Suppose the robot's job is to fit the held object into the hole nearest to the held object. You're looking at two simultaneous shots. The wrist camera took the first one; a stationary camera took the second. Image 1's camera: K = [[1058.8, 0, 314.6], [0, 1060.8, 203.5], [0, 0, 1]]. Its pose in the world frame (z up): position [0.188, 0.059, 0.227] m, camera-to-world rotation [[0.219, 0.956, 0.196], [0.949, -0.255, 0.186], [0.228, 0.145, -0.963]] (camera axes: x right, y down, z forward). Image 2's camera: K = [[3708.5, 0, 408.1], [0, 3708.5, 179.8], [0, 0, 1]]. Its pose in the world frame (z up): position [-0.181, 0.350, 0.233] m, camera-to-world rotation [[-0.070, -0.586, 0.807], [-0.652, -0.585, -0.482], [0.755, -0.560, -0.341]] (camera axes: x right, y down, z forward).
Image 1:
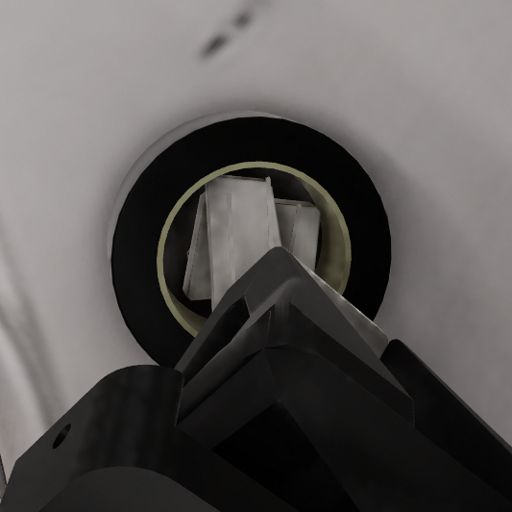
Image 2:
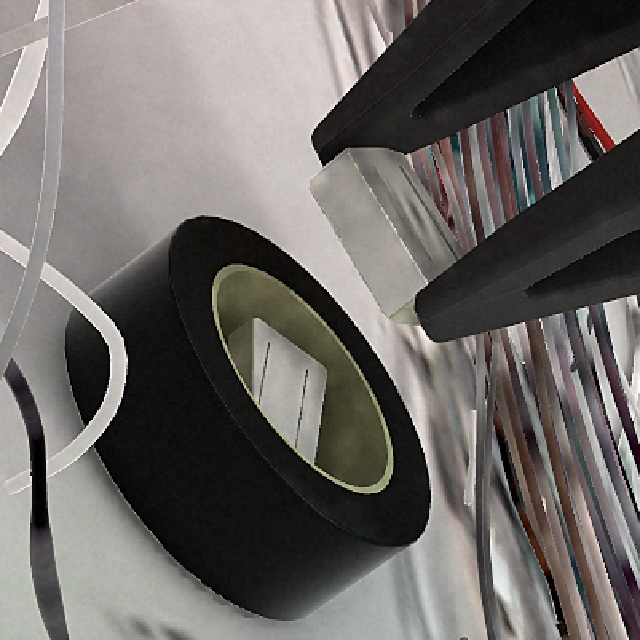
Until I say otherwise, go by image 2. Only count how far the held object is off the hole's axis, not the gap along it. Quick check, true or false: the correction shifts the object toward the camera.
True

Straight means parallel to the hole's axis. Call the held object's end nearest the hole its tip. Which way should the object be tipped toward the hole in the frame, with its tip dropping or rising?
rising

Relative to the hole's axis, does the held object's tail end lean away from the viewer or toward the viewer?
Away

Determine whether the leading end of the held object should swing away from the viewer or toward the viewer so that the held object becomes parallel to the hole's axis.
Away

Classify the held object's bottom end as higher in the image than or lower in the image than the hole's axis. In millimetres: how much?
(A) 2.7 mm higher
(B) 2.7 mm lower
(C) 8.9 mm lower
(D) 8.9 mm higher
D
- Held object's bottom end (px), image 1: (302, 331)
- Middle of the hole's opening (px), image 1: (256, 259)
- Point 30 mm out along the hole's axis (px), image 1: (286, 293)
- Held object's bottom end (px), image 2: (373, 251)
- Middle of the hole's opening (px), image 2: (304, 377)
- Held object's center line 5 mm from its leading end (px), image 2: (398, 230)
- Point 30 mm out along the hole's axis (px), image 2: (461, 263)
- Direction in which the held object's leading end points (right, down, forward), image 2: [-0.74, 0.60, 0.31]
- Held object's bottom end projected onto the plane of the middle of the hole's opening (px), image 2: (286, 315)
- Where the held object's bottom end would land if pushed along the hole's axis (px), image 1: (284, 309)
